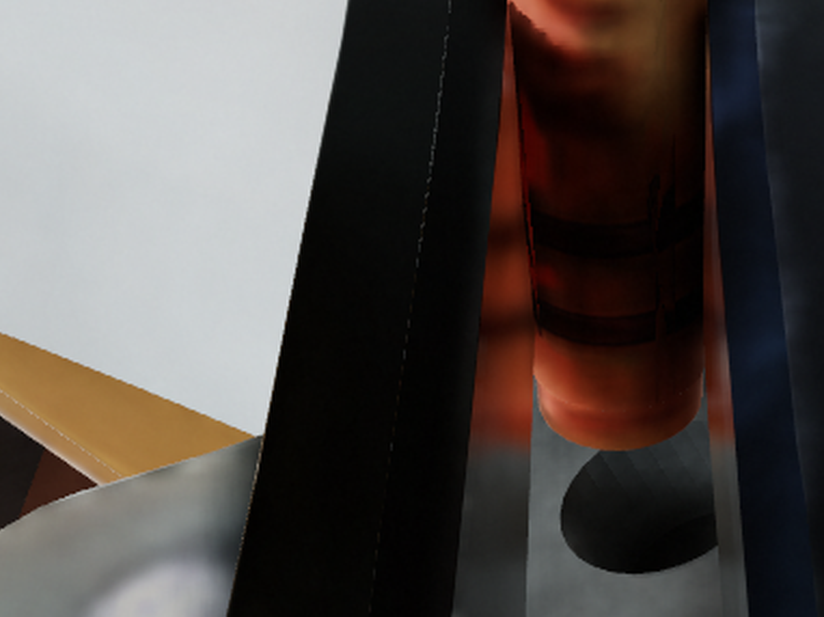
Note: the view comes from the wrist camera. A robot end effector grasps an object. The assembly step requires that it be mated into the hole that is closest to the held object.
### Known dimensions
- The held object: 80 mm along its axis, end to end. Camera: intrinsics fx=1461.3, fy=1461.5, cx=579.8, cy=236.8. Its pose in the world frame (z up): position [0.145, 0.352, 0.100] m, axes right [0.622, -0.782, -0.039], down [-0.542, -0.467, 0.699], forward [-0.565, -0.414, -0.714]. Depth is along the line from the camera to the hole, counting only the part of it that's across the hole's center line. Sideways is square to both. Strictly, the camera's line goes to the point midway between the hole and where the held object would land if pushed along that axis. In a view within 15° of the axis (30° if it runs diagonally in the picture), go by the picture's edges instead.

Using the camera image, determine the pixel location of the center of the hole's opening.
[658, 494]
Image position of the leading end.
[620, 403]
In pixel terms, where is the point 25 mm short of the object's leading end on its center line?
[607, 60]
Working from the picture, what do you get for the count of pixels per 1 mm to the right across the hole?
16.7
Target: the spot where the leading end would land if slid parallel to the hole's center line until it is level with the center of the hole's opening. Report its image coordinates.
[659, 465]
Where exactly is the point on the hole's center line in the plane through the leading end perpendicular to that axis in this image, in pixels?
[618, 432]
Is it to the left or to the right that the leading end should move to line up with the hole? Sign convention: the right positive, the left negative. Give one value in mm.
-1.0
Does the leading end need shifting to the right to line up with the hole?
No
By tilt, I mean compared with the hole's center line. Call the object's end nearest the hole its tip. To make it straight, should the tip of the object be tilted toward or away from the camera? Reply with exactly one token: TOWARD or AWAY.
TOWARD
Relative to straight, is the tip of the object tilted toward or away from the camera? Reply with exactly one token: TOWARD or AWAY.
AWAY
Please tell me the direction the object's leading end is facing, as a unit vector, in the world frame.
[-0.75, -0.66, 0.00]
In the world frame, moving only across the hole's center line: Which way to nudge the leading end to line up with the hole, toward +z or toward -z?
+z
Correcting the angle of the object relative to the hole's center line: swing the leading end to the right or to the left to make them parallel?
Right
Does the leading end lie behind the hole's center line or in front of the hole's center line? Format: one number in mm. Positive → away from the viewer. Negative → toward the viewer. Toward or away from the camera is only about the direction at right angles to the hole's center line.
+1.9
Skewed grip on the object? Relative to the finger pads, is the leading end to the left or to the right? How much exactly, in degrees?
Right, 0.2°
